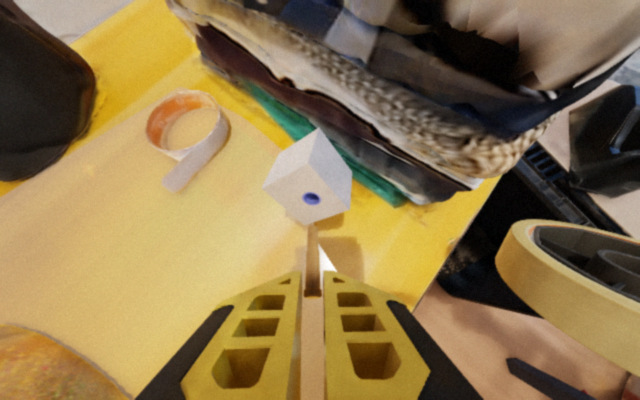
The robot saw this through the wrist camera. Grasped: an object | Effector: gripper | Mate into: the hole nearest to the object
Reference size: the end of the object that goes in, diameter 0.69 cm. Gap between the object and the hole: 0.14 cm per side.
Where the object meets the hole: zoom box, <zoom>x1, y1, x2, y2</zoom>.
<zoom>270, 160, 390, 280</zoom>
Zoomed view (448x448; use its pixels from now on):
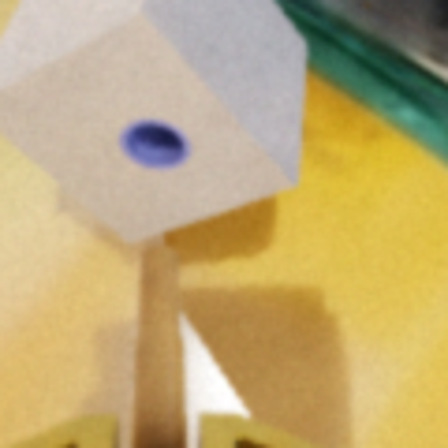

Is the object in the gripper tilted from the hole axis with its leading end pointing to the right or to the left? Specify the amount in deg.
11.2 degrees left

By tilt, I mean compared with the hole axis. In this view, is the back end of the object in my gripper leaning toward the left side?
No

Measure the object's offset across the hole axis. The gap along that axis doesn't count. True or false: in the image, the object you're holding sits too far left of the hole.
False

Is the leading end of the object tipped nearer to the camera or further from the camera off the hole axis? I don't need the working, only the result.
nearer

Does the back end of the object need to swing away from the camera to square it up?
No

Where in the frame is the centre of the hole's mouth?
(155, 145)

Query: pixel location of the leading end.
(159, 251)

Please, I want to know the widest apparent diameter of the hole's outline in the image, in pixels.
59

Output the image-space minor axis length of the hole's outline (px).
39

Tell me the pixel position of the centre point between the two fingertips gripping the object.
(159, 437)

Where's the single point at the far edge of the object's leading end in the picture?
(156, 259)

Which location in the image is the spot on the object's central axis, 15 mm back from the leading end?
(159, 351)

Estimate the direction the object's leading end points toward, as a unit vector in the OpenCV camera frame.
[-0.02, -0.84, 0.55]

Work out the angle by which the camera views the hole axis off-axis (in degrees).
47.5

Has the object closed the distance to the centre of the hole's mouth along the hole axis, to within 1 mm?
no

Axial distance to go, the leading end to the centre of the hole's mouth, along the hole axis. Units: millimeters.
20.8 mm

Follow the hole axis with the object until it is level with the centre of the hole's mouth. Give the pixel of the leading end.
(180, 149)
